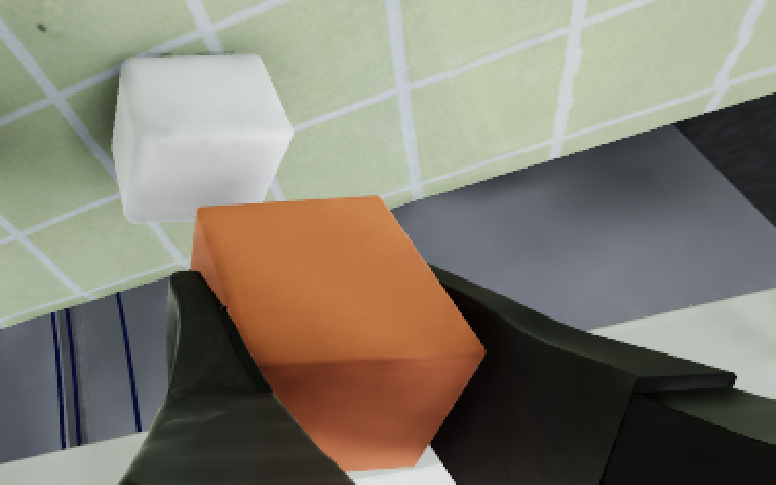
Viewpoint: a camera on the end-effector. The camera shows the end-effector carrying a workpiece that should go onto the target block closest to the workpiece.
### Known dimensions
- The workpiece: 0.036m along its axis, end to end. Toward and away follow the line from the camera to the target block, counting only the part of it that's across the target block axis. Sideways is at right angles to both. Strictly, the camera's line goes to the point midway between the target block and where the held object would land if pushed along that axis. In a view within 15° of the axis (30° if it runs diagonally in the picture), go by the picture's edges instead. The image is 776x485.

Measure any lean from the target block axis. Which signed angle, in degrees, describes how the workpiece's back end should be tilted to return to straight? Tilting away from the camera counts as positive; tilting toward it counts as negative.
+12.0°
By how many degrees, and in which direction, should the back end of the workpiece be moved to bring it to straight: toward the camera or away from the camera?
12.0°, away from the camera
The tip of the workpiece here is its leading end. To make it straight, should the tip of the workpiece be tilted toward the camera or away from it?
The tip should be tilted 12.0° toward the camera.
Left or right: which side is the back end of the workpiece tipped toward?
Right
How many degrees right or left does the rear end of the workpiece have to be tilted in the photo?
2.5° left.
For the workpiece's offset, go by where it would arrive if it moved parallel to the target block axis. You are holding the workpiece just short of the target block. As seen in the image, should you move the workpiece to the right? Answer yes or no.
No
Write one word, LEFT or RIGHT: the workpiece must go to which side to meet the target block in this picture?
LEFT
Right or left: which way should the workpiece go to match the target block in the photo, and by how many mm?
Left, 8.8 mm
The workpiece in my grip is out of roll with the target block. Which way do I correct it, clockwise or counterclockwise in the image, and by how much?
Clockwise, by 3.7°.
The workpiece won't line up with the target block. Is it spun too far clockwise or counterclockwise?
It's spun 3.7° too far counterclockwise.
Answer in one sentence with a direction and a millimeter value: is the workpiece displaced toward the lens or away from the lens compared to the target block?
It is displaced 5.0 mm away from the lens.
